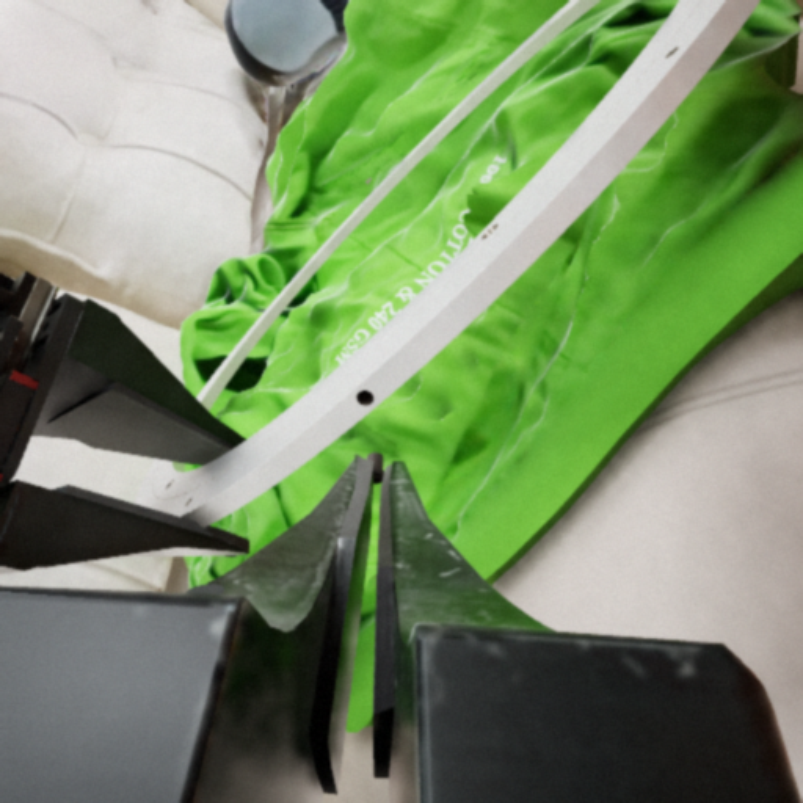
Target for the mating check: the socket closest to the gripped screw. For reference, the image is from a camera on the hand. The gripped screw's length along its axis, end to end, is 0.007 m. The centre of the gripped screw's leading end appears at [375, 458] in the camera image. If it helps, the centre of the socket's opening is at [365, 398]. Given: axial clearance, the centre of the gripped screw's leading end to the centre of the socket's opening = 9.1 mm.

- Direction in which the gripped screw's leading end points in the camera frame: [-0.02, -0.63, 0.77]
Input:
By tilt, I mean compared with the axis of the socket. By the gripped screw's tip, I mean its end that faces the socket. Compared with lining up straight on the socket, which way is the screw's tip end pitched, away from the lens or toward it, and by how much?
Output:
Toward the lens, 9°
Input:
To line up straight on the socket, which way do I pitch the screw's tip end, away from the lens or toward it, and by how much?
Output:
Away from the lens, 9°
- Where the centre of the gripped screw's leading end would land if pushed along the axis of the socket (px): [377, 438]
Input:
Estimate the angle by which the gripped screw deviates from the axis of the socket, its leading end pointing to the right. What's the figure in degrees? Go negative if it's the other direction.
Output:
-5
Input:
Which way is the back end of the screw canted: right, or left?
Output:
It's canted right.
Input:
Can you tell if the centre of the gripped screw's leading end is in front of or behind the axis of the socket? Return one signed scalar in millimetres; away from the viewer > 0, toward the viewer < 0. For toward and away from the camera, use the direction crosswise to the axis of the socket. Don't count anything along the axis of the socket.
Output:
11.6
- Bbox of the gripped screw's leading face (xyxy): [366, 452, 383, 464]
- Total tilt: 11°
